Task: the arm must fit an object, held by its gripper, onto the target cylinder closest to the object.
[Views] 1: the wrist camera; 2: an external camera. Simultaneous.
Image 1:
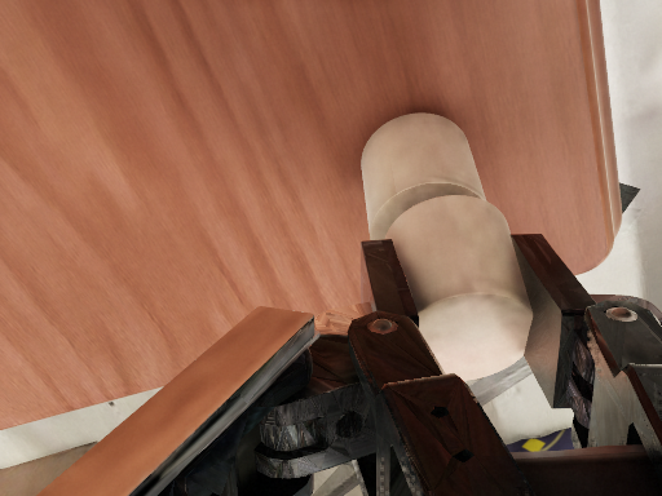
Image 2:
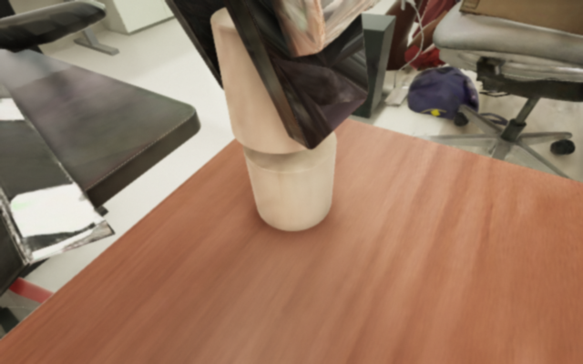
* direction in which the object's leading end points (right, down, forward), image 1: [-0.06, -0.70, 0.71]
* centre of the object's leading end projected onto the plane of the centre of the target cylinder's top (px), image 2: (282, 136)
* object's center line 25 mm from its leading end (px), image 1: (465, 324)
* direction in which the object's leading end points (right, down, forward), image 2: [0.02, 0.71, 0.70]
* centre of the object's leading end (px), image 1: (445, 241)
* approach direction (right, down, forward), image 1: [-0.05, -0.66, 0.75]
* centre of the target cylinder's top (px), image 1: (430, 231)
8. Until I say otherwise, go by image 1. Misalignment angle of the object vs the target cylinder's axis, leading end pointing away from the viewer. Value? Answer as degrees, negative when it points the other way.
-4
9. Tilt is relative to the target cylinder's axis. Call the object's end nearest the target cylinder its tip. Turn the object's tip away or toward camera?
away
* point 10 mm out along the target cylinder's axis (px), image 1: (437, 260)
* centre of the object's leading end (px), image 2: (280, 124)
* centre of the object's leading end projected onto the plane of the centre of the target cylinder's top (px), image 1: (442, 229)
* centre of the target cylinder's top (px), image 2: (289, 139)
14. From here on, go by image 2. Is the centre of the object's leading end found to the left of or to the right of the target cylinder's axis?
left
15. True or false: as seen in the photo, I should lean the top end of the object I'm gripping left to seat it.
True
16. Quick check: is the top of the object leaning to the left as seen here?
No.
